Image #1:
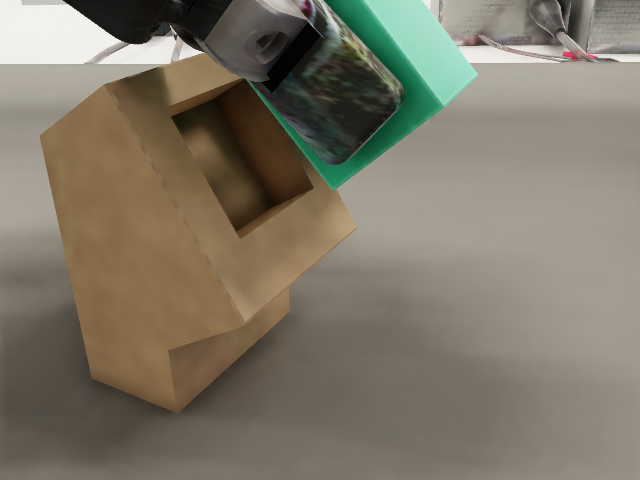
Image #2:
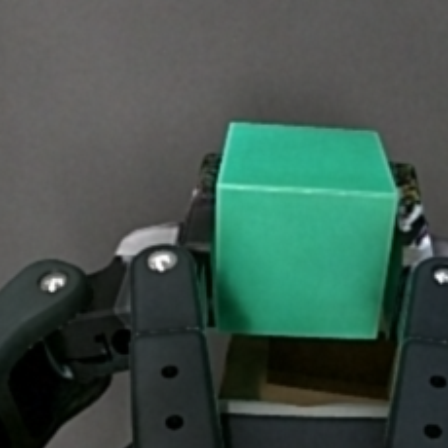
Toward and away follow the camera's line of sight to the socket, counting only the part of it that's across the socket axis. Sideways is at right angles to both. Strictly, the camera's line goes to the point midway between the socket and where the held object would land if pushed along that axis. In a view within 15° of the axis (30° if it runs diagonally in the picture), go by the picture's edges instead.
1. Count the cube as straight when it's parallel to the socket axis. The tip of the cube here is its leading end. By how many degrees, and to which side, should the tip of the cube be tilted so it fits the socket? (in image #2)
5.0° to the left
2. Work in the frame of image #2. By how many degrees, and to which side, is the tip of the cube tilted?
5.0° to the right
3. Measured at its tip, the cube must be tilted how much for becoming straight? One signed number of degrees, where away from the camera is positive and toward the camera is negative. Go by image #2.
-11.2°
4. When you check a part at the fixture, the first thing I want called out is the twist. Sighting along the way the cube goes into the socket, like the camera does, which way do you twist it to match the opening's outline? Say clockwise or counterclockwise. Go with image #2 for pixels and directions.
clockwise
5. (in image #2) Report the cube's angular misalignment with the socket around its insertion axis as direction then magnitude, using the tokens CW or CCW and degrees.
CCW 2.1
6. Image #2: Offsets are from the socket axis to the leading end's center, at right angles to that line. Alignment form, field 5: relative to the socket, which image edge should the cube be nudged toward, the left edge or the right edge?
Right edge
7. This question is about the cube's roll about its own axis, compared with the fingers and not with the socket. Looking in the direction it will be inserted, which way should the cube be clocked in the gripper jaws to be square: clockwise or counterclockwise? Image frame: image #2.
Clockwise
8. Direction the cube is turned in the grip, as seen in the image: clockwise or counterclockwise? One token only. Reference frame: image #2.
counterclockwise
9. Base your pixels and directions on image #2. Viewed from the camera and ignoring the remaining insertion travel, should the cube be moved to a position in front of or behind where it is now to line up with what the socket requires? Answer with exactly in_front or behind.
behind
